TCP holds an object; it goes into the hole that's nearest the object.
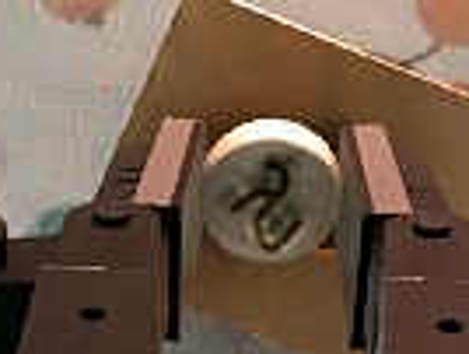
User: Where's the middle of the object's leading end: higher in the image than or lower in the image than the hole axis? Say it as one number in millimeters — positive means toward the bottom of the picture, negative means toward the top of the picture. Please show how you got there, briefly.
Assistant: Leading end at (270, 180), hole at (331, 189)
Gap along the axis ≈ 14.9 mm
Pushed straight in, it lands at (272, 167)
Its miss has a component of 22.4 px toward the top of the picture
Scale that way ≈ 5.1 px/mm
Offset = 22.4 / 5.1 = 4.4 mm
Final answer: -4.4

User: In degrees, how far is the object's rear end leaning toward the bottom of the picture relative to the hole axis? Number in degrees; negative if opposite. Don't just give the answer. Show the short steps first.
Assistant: Leading end at (270, 180)
10 mm back along its center line: (269, 202)
If it were straight, that would be at (269, 190)
The difference has a component of 12.5 px toward the bottom of the picture
At about 5.9 px/mm, that's 12.5 / 5.9 = 2.1 mm
Its rear end leans asin(2.1 / 10) = 12° that way, so its leading end points toward the top of the picture
Final answer: 12
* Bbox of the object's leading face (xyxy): [203, 117, 338, 239]
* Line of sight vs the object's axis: 22 degrees
